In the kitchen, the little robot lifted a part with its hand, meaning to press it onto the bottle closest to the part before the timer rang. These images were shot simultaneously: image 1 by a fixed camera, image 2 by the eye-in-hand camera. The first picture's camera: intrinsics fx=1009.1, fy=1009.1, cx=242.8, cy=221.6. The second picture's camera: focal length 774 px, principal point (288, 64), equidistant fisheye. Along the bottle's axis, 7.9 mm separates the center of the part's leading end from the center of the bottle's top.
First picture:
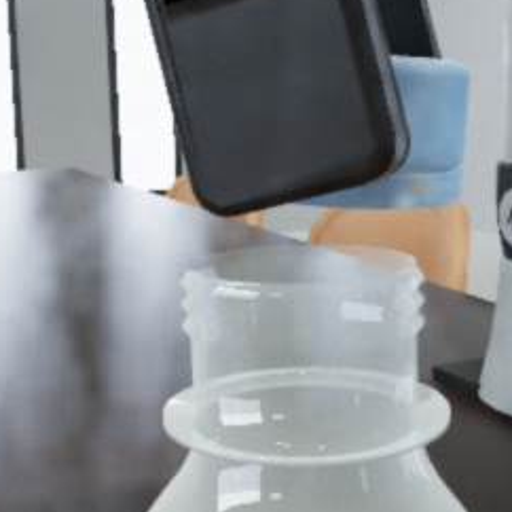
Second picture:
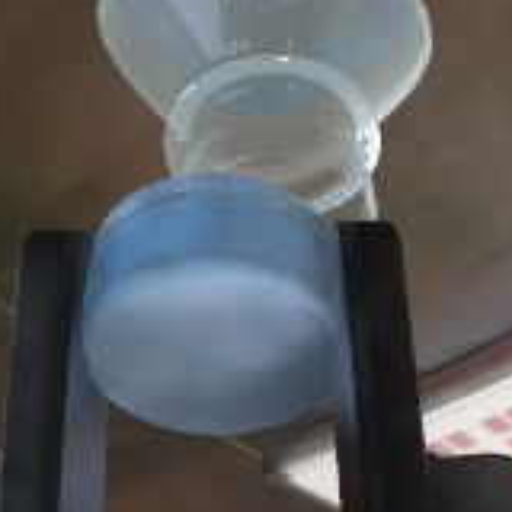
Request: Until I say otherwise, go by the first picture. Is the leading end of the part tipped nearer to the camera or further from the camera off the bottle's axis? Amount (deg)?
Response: further, 2°
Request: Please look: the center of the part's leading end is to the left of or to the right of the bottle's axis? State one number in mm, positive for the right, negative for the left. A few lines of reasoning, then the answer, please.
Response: Leading end at (325, 189), bottle at (301, 267)
Gap along the axis ≈ 7.9 mm
Pushed straight on, it lands at (327, 256)
Its miss has a component of 26.3 px to the right
Scale that way ≈ 8.74 px/mm
Offset = 26.3 / 8.74 = 3.0 mm
Answer: +3.0
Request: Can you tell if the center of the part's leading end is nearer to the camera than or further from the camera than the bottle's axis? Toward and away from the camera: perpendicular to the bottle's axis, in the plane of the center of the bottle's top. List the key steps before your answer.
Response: The first picture: leading end at (325, 189), bottle at (301, 267)
The second picture: leading end at (215, 268), bottle at (276, 225)
Let g be the gap along the axis, d the offset away from the first picture's camera, and s the offset to the right in the first picture
s ≈ 3.0 mm
In the first picture it looks 9.0 mm out along the axis: 0.99 g + 0.17 d = 9.0
In the second picture it looks -7.9 mm across the axis (right is positive): -0.97 d - 0.26 s = -7.9
Solving: g = 7.8 mm, d = 7.3 mm
Answer: further
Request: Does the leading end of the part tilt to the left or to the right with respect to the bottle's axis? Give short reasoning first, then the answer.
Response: Leading end at (325, 189)
10 mm back along its center line: (332, 103)
If it were straight, that would be at (323, 103)
The difference has a component of 8.6 px to the right
At about 8.66 px/mm, that's 8.6 / 8.66 = 1.0 mm
Its rear end leans asin(1.0 / 10) = 6° that way, so its leading end points to the left
Answer: left
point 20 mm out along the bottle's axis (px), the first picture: (296, 86)
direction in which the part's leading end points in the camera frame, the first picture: [-0.06, 0.99, 0.16]
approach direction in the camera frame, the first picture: [0.03, 0.99, 0.13]
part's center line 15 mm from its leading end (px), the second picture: (212, 360)
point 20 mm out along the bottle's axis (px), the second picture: (283, 349)
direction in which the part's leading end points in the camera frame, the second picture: [-0.05, -0.48, 0.88]
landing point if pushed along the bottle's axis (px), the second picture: (216, 223)
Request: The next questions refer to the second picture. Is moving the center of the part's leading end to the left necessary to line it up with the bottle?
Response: no
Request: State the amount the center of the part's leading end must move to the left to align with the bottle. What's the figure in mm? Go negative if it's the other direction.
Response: -7.9
